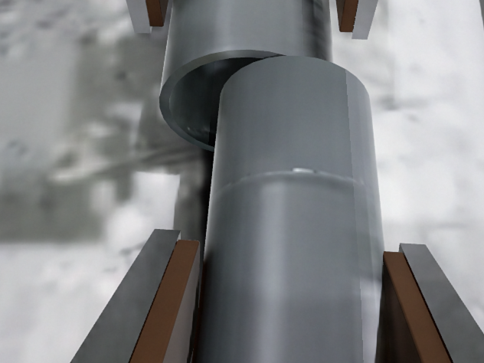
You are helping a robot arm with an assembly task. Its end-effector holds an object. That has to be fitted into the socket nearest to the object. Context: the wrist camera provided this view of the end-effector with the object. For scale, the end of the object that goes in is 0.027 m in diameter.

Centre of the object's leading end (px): (294, 108)
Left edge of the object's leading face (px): (219, 104)
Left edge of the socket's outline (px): (169, 108)
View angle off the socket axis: 54°
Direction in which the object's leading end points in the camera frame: [0.05, -0.82, 0.58]
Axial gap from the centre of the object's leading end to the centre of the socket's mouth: 3 mm
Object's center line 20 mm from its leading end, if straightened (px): (297, 209)
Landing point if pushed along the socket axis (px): (294, 96)
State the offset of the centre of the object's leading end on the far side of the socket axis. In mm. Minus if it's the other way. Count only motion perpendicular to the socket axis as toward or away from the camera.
-4
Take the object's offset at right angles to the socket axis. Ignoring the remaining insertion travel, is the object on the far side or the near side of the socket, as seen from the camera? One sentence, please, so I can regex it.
It is on the near side.
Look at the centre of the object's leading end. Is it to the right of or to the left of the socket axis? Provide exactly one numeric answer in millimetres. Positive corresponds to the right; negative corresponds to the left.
+8
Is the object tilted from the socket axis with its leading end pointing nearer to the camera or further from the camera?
Further
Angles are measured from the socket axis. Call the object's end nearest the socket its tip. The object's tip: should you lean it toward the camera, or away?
toward
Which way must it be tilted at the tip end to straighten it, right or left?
left
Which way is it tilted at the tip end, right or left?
right
